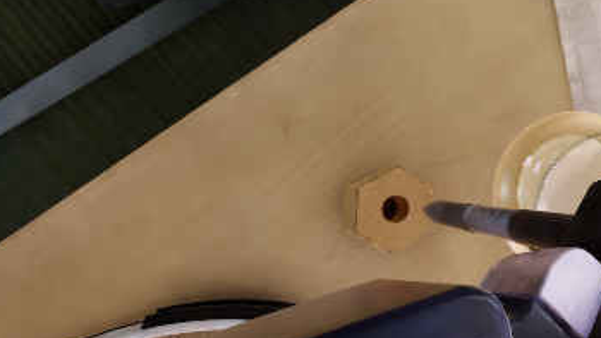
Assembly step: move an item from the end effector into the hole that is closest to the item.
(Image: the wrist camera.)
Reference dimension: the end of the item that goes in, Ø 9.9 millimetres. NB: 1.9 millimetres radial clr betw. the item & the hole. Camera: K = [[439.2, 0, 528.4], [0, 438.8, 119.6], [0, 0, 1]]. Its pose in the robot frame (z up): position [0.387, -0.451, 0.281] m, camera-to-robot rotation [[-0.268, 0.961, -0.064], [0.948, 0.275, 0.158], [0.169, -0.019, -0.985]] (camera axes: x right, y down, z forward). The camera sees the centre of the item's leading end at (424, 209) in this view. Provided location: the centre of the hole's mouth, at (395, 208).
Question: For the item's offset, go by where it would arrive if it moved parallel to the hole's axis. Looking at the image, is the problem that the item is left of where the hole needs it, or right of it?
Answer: It's right of it.
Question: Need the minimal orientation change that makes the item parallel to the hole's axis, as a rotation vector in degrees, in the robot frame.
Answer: [2, -2, 1]
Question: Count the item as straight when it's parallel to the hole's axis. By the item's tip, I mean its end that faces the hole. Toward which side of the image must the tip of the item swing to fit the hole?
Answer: Right
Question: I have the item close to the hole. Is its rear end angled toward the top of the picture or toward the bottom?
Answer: Bottom
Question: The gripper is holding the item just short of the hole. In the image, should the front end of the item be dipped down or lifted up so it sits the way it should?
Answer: down
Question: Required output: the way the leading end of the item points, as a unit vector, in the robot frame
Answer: [0.20, -0.35, -0.91]
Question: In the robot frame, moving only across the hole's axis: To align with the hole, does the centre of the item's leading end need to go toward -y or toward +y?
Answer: -y
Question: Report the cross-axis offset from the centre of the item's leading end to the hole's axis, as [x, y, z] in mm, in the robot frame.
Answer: [0.9, -3.7, 1.5]
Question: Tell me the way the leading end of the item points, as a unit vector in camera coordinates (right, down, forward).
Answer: [-0.54, 0.11, 0.83]
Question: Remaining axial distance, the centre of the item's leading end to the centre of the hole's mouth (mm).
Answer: Unclear when looking along the axis: probably 12 to 37 mm. A look from the side would settle it.
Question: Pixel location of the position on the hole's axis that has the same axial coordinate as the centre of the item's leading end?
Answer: (414, 210)
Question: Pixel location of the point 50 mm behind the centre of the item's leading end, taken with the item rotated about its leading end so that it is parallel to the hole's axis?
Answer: (469, 212)
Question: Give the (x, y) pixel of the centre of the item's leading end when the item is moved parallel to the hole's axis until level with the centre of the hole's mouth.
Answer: (404, 208)
